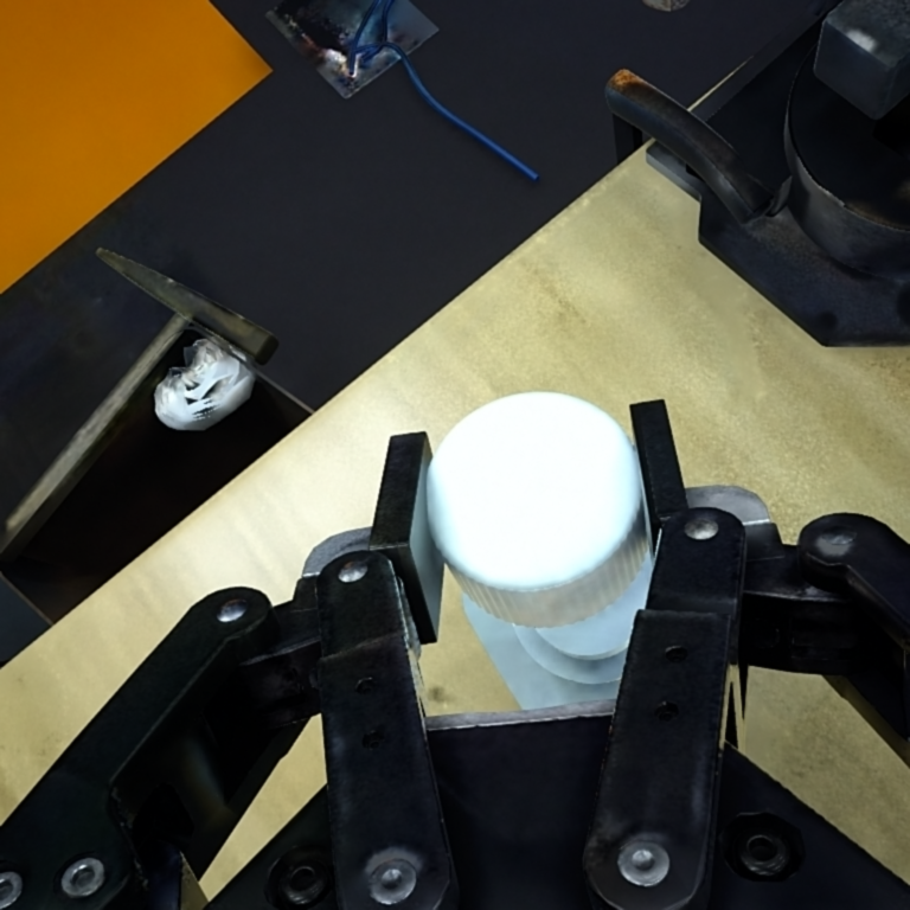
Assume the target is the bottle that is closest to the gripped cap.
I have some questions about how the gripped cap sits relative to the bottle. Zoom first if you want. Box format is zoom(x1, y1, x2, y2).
zoom(280, 300, 690, 710)
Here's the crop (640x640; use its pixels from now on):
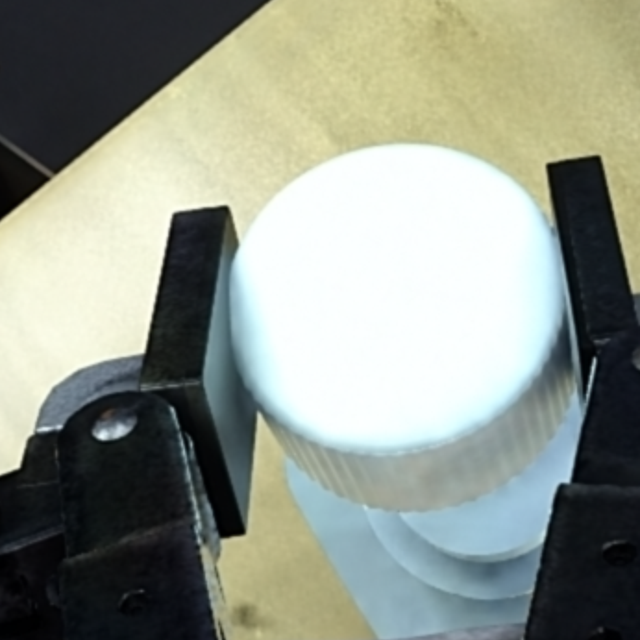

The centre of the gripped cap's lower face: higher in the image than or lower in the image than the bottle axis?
Higher

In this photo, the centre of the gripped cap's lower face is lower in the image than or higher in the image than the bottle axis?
Higher

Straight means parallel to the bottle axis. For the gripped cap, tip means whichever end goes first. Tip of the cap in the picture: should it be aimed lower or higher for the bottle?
higher
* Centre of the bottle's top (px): (477, 456)
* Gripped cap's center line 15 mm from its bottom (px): (396, 307)
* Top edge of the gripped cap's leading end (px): (416, 217)
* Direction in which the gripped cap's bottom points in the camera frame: [0.23, 0.46, 0.86]
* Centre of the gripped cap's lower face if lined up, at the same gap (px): (453, 415)
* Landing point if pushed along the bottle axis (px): (444, 407)
